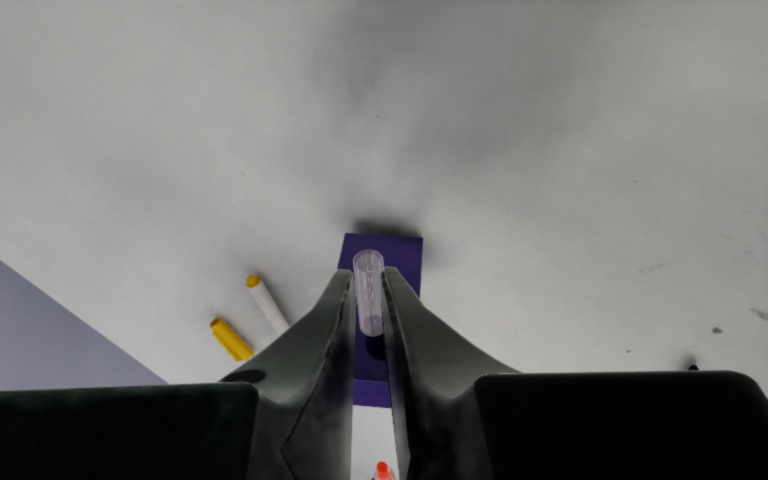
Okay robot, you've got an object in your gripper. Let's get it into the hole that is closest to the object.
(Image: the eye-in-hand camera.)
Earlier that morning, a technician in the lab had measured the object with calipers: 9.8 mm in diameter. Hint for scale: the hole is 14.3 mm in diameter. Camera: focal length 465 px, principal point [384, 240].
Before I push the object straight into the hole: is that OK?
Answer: No. Move the object 3.9 mm right and 4.3 mm to the near side. Then slide it straight in.
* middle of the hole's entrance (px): [385, 342]
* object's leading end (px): [373, 324]
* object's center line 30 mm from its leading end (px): [369, 270]
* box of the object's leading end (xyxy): [359, 313, 387, 336]
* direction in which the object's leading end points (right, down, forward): [0.03, 0.70, 0.71]
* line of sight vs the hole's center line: 31 deg
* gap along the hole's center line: 5.3 mm
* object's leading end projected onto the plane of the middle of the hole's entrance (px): [373, 333]
